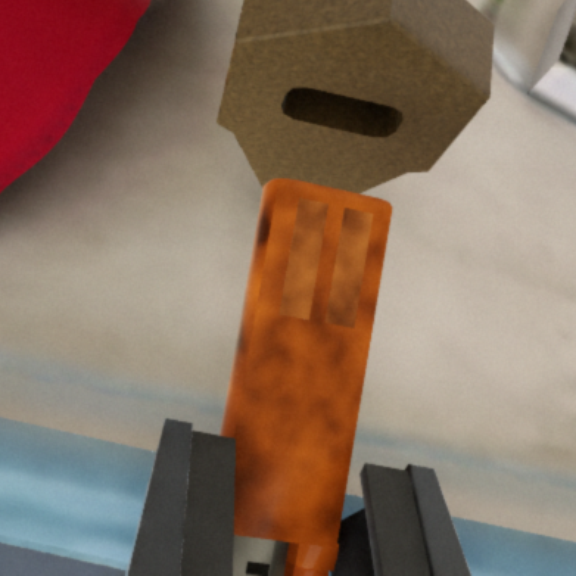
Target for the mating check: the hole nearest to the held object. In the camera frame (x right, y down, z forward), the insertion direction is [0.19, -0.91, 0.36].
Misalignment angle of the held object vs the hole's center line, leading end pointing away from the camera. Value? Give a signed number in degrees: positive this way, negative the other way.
-17.6
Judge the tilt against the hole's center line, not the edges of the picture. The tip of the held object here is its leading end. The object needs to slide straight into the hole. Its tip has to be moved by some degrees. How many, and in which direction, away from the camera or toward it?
17.6 degrees, away from the camera.
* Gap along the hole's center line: 2.4 cm
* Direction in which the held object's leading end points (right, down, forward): [0.18, -0.98, 0.06]
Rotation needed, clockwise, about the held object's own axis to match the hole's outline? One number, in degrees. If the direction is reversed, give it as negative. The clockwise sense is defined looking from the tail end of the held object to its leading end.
-8.2
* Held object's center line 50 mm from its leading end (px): (282, 463)
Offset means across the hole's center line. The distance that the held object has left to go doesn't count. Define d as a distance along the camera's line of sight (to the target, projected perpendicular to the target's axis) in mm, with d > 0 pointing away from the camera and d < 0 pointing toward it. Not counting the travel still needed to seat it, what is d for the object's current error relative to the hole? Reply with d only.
-9
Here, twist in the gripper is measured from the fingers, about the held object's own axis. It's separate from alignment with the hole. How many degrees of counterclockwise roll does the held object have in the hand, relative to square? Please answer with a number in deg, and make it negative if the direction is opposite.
-6.0
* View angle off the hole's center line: 54.6°
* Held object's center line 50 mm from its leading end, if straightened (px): (288, 465)
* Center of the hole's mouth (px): (341, 113)
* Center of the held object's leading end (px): (328, 192)
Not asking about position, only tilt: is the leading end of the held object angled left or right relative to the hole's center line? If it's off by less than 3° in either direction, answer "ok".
ok
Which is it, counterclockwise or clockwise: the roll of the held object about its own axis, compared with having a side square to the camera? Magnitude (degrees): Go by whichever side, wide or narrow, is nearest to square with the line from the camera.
Clockwise, 19.3°
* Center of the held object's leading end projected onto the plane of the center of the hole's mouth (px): (344, 86)
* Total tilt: 17.7°
